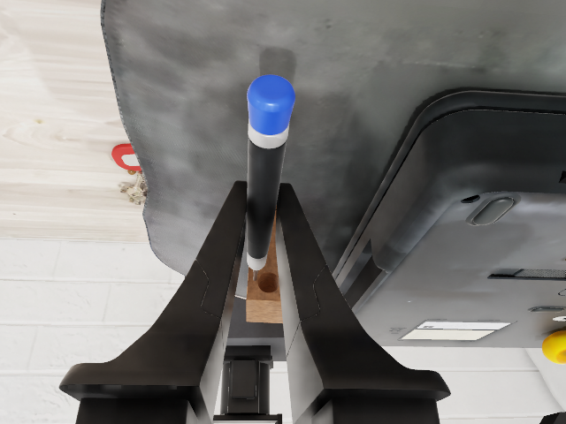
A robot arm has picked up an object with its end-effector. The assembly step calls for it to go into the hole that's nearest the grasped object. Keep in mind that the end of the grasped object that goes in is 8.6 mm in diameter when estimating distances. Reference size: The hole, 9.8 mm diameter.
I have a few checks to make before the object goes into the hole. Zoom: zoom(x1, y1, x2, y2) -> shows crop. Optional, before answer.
zoom(210, 230, 310, 330)
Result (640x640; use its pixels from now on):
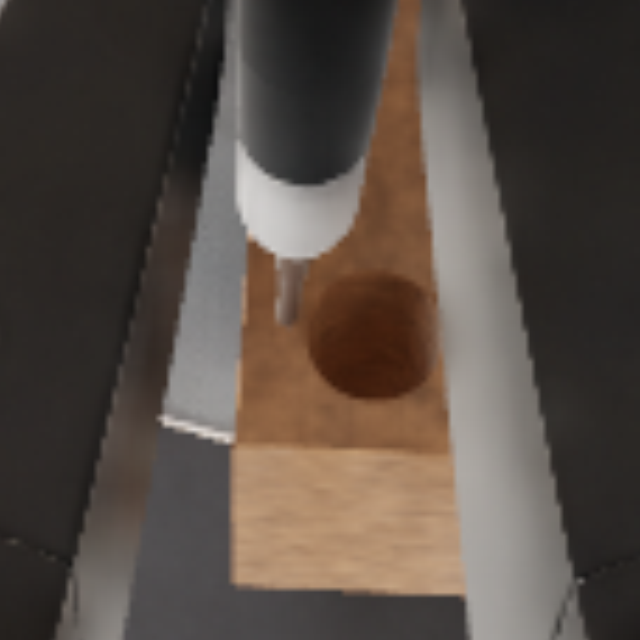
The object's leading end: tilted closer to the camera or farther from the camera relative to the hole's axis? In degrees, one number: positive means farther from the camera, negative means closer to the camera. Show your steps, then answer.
If it were straight, the object would be seen about 20° from end-on
It's seen about 24° from end-on
Its rear end leans 24 - 20 = 4° farther from the camera, so its leading end points closer to the camera
Final answer: -4
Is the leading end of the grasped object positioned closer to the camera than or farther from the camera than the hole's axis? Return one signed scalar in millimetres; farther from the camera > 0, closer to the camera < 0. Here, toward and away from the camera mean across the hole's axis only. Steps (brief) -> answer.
Leading end at [287, 328], hole at [374, 335]
Gap along the axis ≈ 1.1 mm
Pushed straight in, it lands at [286, 333]
Its miss has a component of 5.5 px closer to the camera
Scale that way ≈ 13.45 px/mm
Offset = 5.5 / 13.45 = 0.4 mm
Final answer: -0.4
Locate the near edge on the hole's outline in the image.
[369, 401]
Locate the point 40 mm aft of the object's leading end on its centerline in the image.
[312, 45]
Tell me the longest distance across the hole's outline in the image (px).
138 px
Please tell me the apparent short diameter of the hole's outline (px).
130 px
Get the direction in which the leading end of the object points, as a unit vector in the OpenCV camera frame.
[-0.09, 0.54, 0.83]
